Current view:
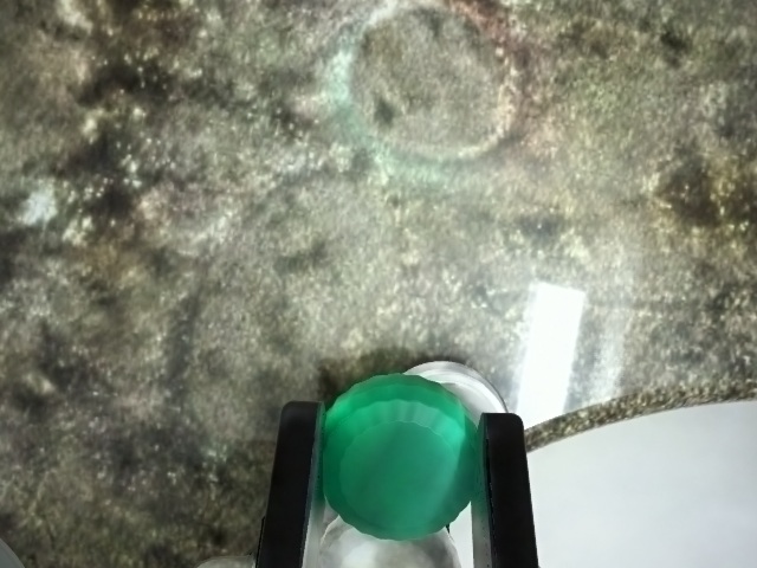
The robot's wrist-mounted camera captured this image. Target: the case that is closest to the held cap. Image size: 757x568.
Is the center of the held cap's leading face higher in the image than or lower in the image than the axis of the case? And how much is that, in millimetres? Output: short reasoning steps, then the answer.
Leading end at (397, 448), case at (445, 438)
Gap along the axis ≈ 7.4 mm
Pushed straight on, it lands at (397, 439)
Its miss has a component of 1.1 px toward the bottom of the picture
Scale that way ≈ 4.81 px/mm
Offset = 1.1 / 4.81 = 0.2 mm
Answer: 0.2 mm lower
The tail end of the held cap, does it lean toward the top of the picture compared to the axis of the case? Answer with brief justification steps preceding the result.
Leading end at (397, 448)
10 mm back along its center line: (398, 475)
If it were straight, that would be at (399, 462)
The difference has a component of 13.1 px toward the bottom of the picture
At about 5.52 px/mm, that's 13.1 / 5.52 = 2.4 mm
Its tail end leans asin(2.4 / 10) = 14° that way, so its leading end points toward the top of the picture
Answer: no
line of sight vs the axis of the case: 14°
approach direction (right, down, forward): [0.01, 0.00, 1.00]
